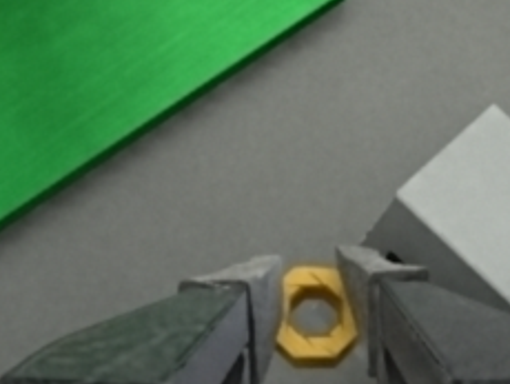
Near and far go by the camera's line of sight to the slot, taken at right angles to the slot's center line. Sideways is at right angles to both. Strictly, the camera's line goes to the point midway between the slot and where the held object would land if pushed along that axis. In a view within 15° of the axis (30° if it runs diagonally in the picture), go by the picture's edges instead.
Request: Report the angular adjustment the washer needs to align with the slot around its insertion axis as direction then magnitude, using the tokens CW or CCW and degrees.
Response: CW 12

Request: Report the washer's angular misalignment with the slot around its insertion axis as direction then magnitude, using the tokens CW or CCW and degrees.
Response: CCW 12

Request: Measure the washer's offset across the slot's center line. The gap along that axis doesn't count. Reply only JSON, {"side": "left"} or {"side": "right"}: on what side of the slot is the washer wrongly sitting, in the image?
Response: {"side": "left"}

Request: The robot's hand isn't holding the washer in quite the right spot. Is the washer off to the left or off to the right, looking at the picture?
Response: It's off to the left.

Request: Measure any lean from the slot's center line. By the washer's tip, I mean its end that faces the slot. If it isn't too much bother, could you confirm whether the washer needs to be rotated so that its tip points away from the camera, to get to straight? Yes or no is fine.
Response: Yes

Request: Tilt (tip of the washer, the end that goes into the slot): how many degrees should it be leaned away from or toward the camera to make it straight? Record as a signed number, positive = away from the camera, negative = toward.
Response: 13°
